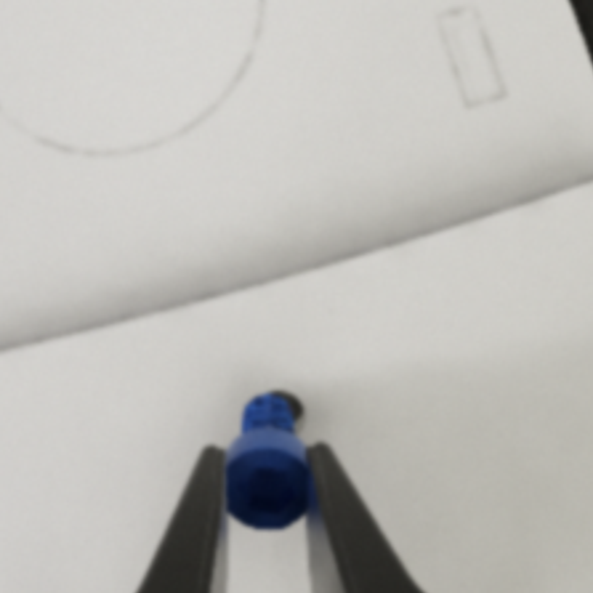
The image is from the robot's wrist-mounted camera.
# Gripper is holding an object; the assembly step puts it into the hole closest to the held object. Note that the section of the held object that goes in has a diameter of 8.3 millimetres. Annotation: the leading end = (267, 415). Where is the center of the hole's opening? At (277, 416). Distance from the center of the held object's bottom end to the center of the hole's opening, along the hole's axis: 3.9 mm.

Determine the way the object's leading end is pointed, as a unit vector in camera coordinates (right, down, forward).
[0.01, 0.00, 1.00]
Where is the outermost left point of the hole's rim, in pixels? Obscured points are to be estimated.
(251, 416)
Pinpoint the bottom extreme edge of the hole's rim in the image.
(277, 442)
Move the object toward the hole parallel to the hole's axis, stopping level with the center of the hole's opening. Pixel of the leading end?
(268, 412)
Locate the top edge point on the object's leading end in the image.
(267, 392)
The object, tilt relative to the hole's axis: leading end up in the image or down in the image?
Up
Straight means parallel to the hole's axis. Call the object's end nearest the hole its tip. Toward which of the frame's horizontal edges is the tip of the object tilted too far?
Toward the top edge
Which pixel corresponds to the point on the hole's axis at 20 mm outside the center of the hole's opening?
(275, 439)
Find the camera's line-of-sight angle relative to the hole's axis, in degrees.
10
